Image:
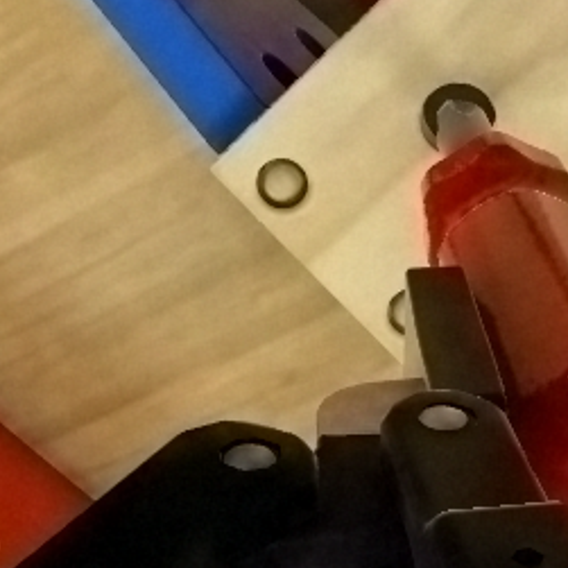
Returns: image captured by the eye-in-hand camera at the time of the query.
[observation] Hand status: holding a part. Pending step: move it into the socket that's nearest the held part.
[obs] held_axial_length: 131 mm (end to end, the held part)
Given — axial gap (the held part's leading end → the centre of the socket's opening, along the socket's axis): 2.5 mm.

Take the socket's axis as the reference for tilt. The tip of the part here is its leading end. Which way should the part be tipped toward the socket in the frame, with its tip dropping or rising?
dropping

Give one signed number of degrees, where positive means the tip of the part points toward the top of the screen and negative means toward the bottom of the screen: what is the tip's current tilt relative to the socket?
4

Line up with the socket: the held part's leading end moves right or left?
Right

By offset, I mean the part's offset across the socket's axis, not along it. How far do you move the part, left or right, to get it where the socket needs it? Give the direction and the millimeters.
1.0 mm right

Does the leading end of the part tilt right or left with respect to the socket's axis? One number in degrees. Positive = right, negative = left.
-10

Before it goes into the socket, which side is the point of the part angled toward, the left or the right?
It's angled toward the left.

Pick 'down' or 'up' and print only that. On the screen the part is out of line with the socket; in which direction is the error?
up

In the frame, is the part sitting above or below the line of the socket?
Above
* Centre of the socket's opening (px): x=458, y=120
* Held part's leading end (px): x=453, y=109
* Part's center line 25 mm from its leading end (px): x=470, y=150
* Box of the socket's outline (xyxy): [420, 83, 495, 156]
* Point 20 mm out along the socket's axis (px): x=453, y=145
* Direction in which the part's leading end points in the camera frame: [-0.02, -0.37, 0.93]
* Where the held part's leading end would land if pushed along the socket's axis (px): x=453, y=106
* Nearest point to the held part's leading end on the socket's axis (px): x=457, y=123
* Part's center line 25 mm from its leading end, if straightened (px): x=446, y=140
